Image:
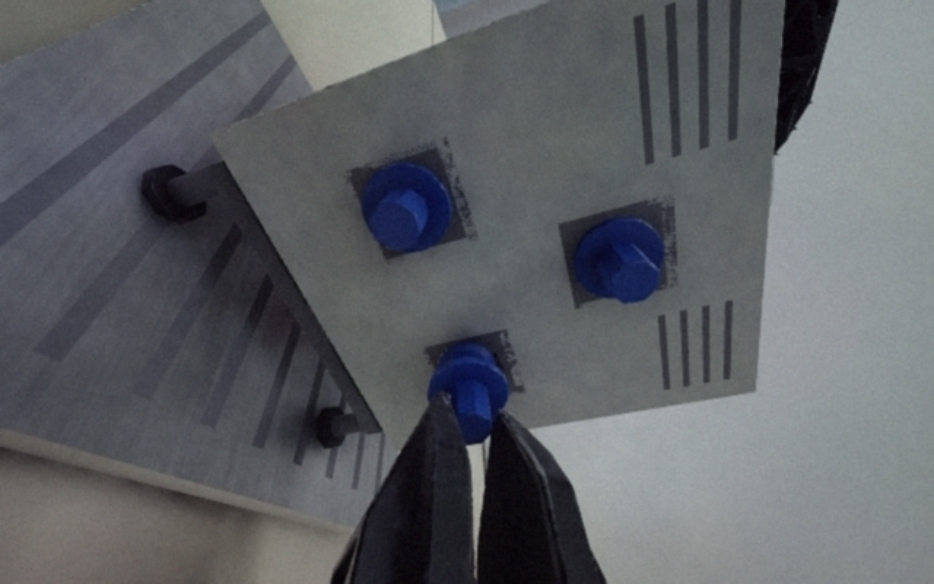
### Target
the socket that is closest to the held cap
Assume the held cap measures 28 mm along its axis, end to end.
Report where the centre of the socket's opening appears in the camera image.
(472, 370)

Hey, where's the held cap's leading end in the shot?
(466, 362)

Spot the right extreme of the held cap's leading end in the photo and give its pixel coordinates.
(492, 363)

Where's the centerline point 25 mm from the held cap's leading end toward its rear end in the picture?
(469, 421)

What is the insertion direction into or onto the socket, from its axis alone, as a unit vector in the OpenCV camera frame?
[0.06, -0.48, 0.88]

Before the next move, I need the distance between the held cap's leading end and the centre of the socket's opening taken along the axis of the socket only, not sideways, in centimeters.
0.2 cm

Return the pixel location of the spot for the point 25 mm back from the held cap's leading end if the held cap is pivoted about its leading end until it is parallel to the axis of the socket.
(460, 425)

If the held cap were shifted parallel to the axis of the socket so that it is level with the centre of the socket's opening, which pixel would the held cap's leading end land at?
(466, 357)

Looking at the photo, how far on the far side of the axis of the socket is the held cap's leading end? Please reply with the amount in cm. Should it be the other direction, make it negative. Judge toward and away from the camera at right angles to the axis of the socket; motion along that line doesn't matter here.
-0.5

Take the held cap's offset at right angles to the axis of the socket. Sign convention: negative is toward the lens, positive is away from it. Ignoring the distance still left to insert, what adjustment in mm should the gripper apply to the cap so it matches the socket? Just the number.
5

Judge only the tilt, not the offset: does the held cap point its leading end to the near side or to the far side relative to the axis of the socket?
far side

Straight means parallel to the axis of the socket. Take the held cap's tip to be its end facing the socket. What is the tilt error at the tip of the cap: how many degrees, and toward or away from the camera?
4° away from the camera
